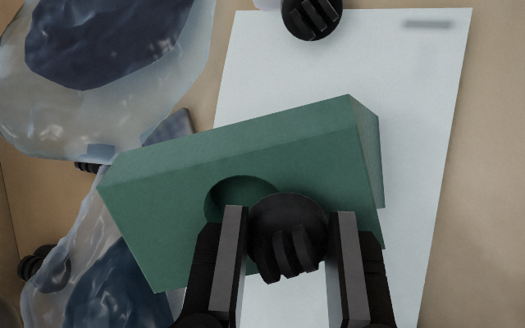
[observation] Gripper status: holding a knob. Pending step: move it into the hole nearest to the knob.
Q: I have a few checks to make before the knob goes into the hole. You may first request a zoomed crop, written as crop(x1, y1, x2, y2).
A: crop(160, 28, 460, 328)
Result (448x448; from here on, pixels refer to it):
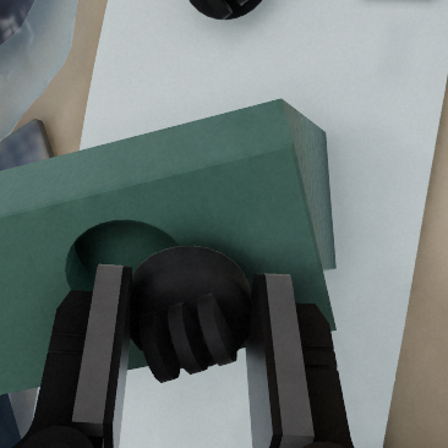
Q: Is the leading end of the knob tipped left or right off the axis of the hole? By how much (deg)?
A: 1° left
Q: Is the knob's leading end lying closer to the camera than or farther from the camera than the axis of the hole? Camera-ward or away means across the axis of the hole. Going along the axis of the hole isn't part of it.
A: farther
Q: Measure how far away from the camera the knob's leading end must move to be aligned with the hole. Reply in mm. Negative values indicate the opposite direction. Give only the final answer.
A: -1.5
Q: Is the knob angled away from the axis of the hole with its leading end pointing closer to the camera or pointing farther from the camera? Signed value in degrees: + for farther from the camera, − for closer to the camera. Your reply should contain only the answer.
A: 0
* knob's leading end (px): (188,295)
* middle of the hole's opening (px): (127,273)
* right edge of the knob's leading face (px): (250,301)
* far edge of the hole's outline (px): (124,322)
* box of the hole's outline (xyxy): [65, 220, 189, 322]
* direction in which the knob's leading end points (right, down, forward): [0.05, -0.50, 0.87]
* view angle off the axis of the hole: 36°
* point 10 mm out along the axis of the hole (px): (122,301)
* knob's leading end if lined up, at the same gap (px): (125,284)
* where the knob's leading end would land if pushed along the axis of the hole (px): (189,284)
